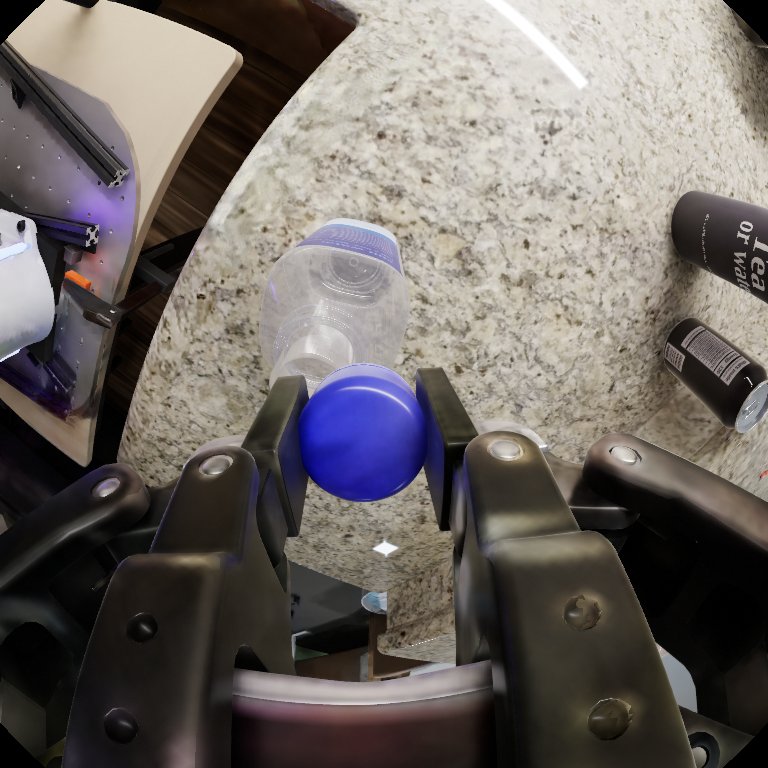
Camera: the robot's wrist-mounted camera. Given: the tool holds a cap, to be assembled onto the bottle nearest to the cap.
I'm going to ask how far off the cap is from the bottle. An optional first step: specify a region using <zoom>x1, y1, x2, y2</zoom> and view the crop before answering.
<zoom>200, 270, 480, 550</zoom>
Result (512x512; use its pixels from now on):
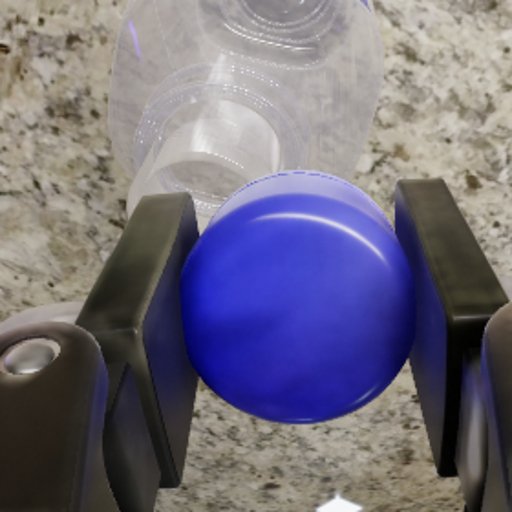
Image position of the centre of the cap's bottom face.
(299, 270)
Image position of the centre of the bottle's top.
(199, 218)
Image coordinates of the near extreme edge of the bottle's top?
(209, 152)
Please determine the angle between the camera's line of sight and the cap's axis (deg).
16°
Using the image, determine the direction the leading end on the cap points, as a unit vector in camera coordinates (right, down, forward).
[-0.04, -0.18, 0.98]
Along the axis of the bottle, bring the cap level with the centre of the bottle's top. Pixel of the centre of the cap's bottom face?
(302, 231)
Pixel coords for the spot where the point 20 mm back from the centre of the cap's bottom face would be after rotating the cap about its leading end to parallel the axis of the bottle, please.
(292, 366)
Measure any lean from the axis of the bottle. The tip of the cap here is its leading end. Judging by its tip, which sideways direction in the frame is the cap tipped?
Right
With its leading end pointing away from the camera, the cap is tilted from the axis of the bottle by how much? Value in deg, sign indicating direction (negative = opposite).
22
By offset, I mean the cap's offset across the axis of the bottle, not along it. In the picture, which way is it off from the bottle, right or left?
right
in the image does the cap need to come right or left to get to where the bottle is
left
